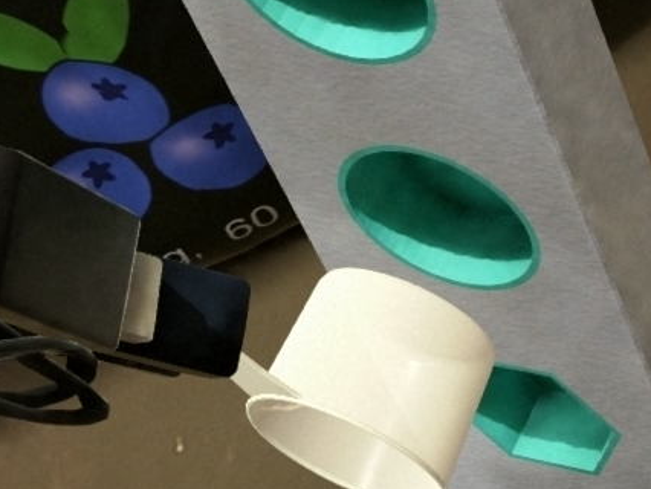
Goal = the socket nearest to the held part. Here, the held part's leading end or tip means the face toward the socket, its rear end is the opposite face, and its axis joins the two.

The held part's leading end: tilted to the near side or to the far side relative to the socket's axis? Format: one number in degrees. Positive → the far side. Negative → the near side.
-8
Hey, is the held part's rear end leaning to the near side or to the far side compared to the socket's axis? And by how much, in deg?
Far side, 8°
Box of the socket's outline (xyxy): [345, 151, 532, 284]
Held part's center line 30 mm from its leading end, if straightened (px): [354, 419]
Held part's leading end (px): [409, 315]
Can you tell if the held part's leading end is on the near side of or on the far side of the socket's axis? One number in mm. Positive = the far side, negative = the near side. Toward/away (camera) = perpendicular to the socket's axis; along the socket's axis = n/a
12.7
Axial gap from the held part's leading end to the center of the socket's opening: 18.9 mm
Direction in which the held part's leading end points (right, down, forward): [0.43, -0.82, 0.39]
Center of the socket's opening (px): [437, 219]
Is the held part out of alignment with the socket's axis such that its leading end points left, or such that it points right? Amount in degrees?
Left, 3°
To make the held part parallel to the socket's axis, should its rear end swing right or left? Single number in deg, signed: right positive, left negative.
-3
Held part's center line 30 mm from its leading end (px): [356, 428]
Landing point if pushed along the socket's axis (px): [442, 253]
